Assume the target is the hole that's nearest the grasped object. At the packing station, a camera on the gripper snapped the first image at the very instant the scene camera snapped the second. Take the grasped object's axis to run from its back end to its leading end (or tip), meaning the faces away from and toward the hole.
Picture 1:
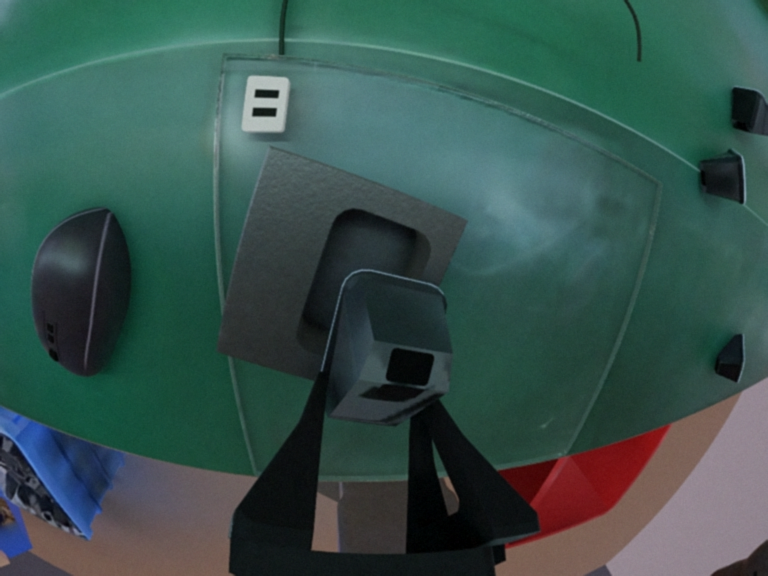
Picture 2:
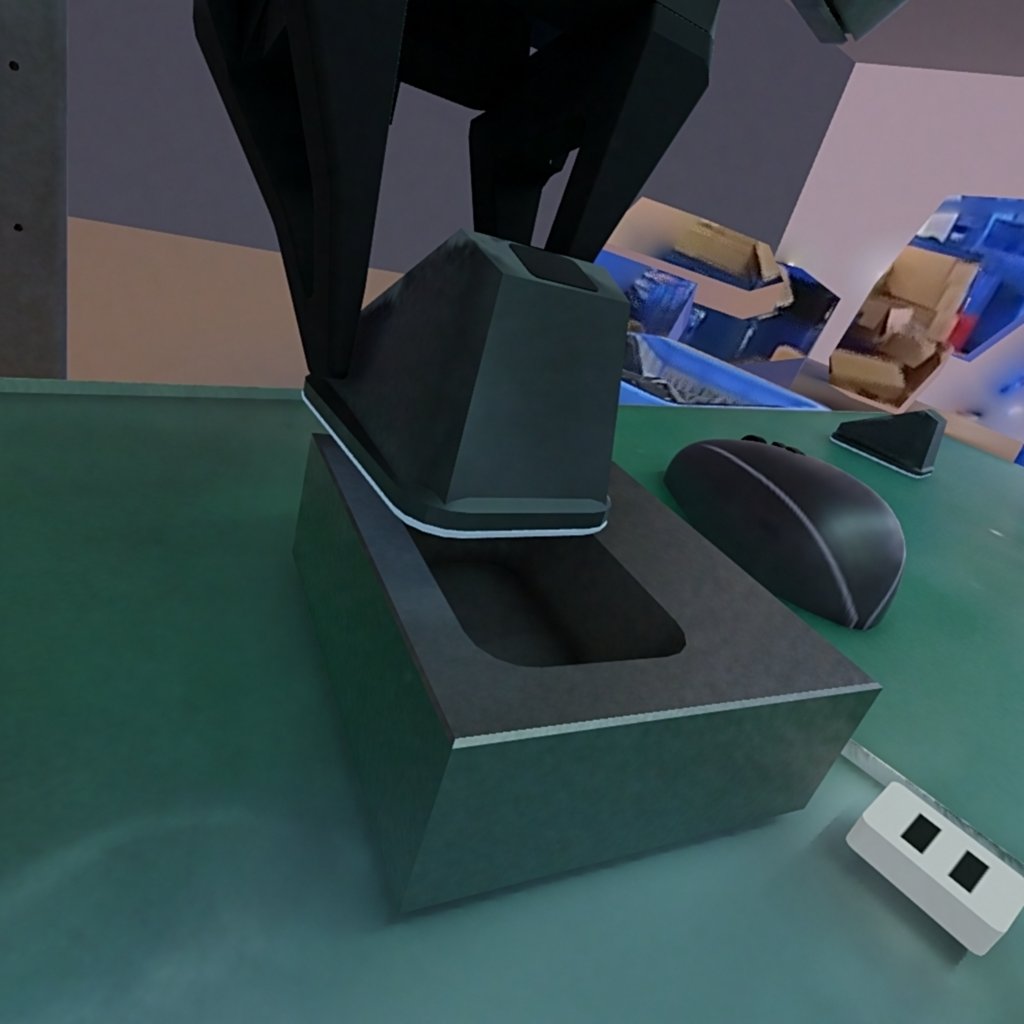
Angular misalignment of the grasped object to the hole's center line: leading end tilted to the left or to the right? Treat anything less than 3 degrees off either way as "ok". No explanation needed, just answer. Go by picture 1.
ok

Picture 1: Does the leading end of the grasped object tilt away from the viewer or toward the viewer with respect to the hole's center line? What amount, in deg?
toward, 1.4 degrees

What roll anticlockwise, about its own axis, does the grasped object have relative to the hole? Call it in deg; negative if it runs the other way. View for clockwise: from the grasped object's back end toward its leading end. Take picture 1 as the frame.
5.8

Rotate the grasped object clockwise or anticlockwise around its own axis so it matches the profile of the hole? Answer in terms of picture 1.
clockwise

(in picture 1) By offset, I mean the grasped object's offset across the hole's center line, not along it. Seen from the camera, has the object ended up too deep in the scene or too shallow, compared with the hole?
Too deep

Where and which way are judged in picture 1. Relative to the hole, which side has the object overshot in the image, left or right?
Right

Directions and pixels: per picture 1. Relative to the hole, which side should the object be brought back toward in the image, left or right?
Left
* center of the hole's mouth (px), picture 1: (361, 294)
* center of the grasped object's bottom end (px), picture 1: (377, 348)
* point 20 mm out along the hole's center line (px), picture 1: (365, 313)
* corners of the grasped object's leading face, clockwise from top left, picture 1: (347, 263), (450, 287), (400, 411), (314, 399)
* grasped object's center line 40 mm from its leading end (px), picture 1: (389, 409)
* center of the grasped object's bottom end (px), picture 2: (441, 457)
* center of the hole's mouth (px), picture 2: (518, 547)
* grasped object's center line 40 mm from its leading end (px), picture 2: (489, 261)
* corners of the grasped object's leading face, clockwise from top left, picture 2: (290, 389), (459, 406), (623, 537), (411, 544)
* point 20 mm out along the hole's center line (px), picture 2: (547, 459)
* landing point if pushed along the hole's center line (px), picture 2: (430, 501)
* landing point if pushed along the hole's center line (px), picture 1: (374, 337)

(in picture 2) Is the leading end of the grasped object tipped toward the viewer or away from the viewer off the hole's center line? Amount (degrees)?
toward, 1.8 degrees

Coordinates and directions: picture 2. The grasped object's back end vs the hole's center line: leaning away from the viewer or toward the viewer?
away

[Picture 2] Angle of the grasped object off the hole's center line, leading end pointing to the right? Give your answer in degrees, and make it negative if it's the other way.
0.6
